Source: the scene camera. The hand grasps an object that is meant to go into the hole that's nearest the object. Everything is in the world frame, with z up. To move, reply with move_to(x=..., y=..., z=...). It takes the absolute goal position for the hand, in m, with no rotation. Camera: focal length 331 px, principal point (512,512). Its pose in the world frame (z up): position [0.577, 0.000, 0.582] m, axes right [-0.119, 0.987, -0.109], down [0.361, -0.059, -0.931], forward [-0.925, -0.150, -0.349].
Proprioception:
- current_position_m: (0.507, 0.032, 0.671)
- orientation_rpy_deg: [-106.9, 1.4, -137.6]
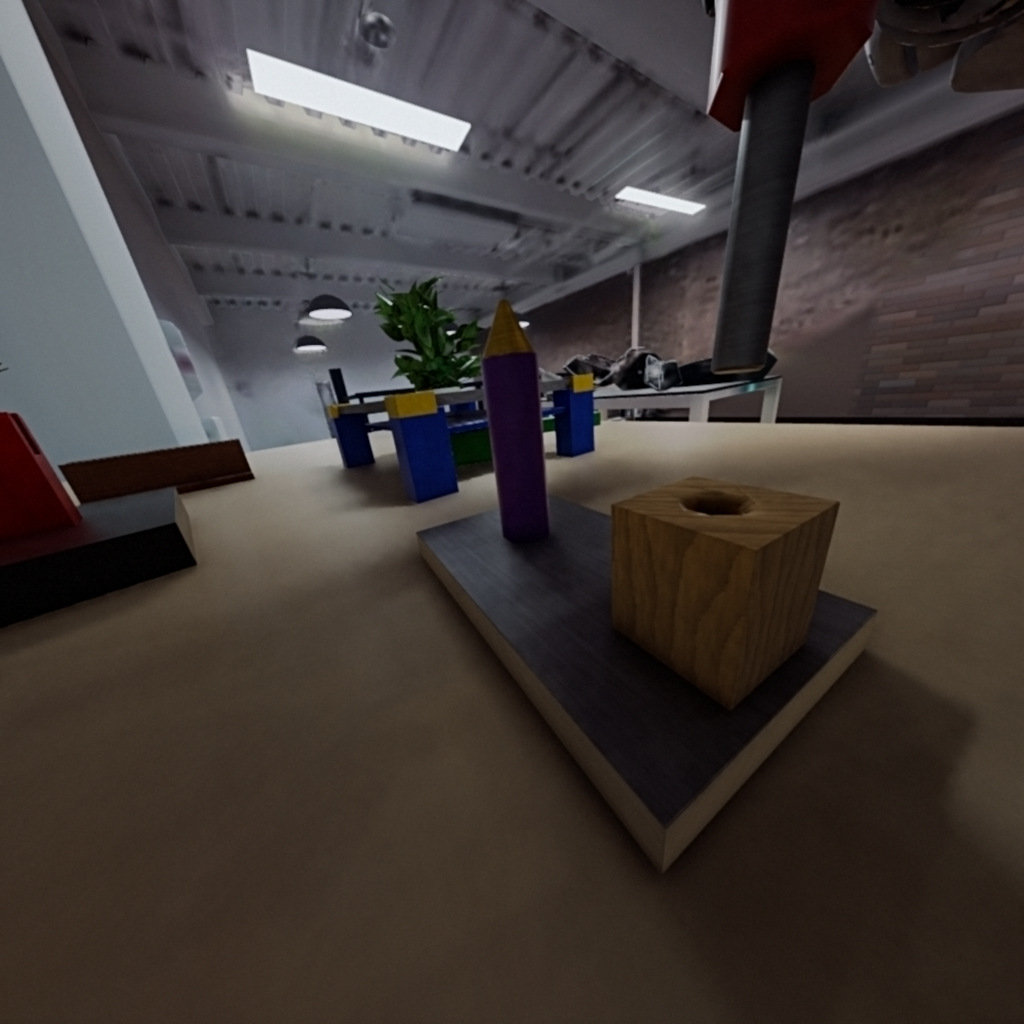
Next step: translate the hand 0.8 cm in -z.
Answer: move_to(x=0.507, y=0.032, z=0.663)
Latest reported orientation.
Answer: [-106.9, 1.4, -137.6]
